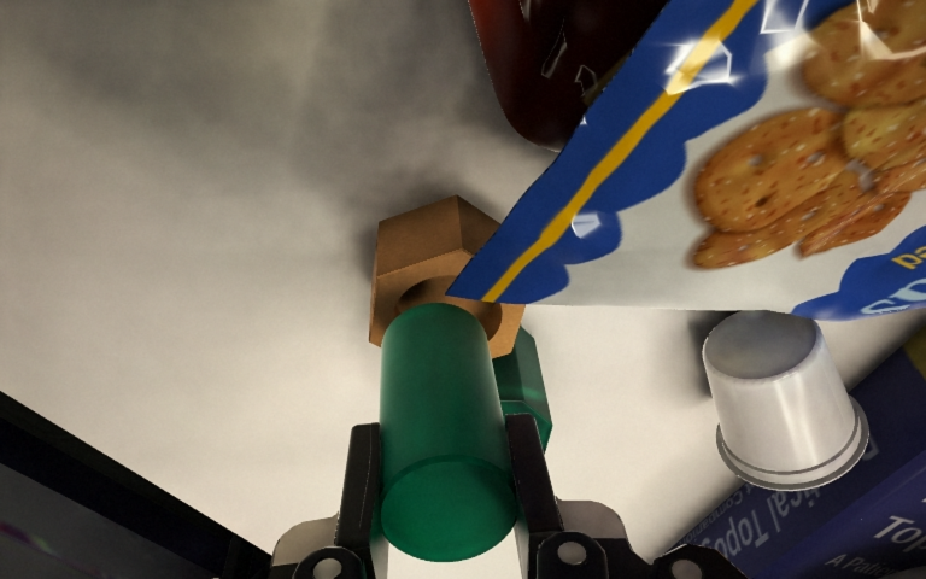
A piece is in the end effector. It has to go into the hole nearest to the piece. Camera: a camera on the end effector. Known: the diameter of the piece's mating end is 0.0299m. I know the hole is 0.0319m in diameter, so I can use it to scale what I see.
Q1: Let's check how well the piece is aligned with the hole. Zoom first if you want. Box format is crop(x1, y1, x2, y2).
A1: crop(180, 49, 710, 579)
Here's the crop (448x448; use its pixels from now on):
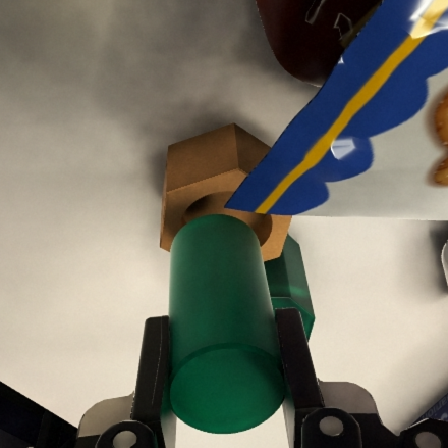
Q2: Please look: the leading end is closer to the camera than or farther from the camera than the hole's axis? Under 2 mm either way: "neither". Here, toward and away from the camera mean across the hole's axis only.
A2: neither
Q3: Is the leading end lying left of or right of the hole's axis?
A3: Left
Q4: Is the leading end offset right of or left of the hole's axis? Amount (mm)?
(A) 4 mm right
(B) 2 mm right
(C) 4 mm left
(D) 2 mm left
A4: C
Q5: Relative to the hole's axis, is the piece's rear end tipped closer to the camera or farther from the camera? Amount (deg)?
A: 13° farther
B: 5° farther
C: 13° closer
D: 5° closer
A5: C
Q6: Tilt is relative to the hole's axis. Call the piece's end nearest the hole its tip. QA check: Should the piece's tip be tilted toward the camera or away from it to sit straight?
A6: The tip should be tilted 13° toward the camera.
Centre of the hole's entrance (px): x=226, y=227
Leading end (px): x=215, y=252
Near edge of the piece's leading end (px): x=212, y=212
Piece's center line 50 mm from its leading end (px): x=222, y=357
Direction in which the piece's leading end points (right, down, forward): [-0.07, -0.46, 0.88]
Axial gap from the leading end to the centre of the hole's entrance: 11 mm
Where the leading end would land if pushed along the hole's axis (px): x=214, y=229
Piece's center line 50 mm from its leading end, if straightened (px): x=221, y=386
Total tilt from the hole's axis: 13°
